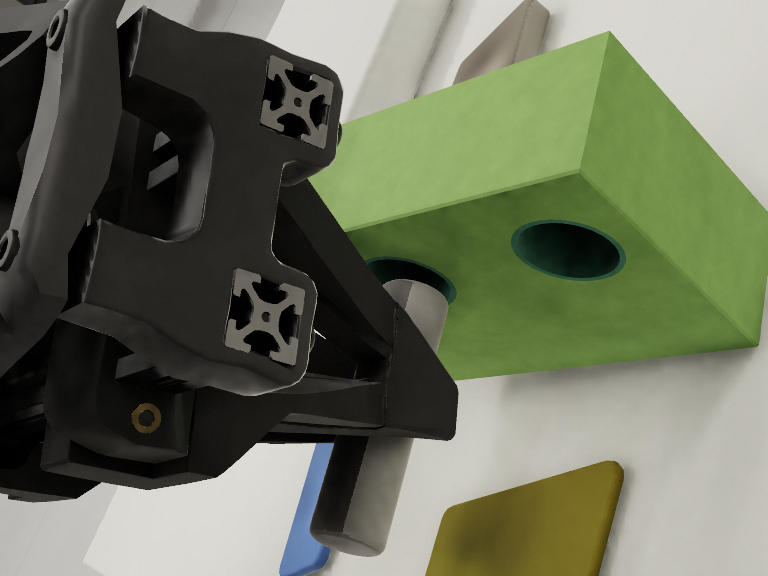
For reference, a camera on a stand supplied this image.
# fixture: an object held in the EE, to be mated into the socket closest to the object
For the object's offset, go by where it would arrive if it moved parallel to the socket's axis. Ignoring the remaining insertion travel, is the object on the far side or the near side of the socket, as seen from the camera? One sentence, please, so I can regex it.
It is on the near side.
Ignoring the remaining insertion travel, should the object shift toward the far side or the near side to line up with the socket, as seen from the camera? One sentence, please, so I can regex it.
It should shift toward the far side.
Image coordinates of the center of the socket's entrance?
[406, 283]
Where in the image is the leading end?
[415, 293]
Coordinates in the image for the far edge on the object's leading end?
[411, 308]
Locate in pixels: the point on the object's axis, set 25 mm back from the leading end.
[387, 394]
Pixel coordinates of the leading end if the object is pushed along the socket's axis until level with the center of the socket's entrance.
[421, 272]
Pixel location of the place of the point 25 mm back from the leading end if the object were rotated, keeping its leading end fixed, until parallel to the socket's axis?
[387, 394]
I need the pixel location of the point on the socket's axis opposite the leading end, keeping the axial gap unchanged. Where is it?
[400, 304]
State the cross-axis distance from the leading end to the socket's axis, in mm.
7.9 mm
